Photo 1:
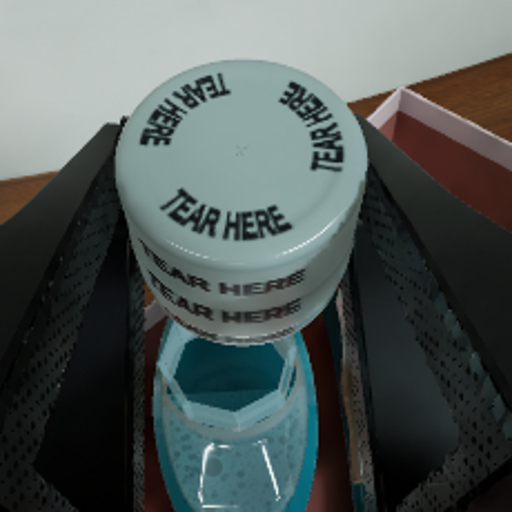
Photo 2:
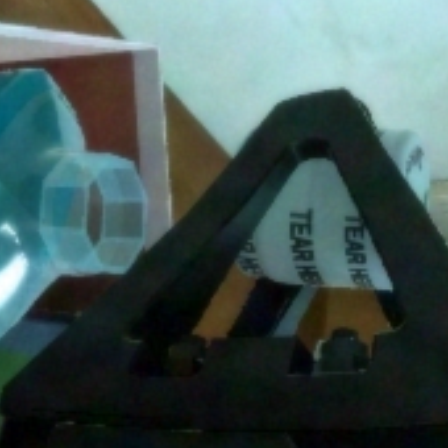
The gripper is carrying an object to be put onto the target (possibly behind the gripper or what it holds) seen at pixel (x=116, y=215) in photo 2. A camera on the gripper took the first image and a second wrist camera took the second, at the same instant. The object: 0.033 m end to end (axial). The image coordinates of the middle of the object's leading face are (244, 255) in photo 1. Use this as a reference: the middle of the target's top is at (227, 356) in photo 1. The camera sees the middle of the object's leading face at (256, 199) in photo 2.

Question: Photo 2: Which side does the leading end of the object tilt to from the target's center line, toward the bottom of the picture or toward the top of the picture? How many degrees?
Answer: 5.4 degrees up
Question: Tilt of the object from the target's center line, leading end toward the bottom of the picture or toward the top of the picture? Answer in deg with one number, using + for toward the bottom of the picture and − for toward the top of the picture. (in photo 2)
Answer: -5.4
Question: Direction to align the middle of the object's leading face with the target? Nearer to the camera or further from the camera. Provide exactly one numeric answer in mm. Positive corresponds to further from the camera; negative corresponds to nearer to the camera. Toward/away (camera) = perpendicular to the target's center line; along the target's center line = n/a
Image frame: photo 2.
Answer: -8
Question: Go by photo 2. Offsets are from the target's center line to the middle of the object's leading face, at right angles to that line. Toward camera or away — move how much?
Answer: 8 mm toward the camera.
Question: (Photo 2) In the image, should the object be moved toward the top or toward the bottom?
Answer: Bottom
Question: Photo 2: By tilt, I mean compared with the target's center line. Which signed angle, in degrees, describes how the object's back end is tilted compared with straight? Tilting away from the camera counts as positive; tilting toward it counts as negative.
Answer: -2.5°
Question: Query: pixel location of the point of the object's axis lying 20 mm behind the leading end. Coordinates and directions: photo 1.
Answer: (242, 198)
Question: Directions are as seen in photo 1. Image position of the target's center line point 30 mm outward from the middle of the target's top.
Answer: (216, 292)
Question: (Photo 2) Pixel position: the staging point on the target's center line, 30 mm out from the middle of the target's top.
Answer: (249, 217)
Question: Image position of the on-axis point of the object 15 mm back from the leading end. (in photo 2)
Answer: (326, 205)
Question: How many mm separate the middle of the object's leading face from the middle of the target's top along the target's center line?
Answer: 28 mm
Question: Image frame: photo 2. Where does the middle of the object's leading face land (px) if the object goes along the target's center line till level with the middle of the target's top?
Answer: (135, 199)
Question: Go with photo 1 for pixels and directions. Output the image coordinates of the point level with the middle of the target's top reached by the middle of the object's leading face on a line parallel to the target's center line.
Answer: (248, 323)
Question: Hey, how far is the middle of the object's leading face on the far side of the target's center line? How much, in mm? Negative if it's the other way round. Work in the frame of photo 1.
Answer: 7
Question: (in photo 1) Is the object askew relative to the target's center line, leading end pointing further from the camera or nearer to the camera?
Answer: Further
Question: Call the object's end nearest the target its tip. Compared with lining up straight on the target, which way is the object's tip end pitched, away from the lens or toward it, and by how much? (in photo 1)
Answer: Away from the lens, 6.0°
